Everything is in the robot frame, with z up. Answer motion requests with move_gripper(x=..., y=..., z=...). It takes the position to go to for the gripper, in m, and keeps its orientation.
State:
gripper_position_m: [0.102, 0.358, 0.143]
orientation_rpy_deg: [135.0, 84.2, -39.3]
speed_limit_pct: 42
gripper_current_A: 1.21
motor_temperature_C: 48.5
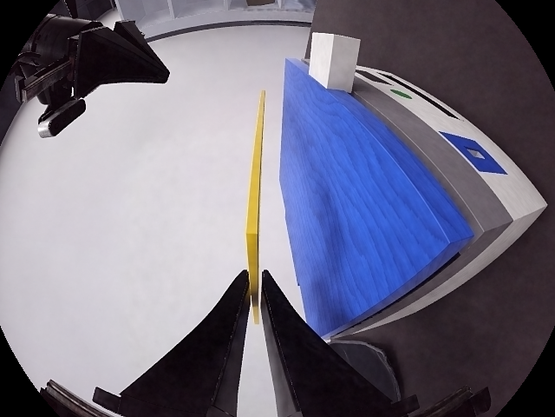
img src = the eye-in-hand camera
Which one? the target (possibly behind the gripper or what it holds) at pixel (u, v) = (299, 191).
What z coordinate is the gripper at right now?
0.143

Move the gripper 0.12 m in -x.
move_gripper(x=-0.018, y=0.358, z=0.143)
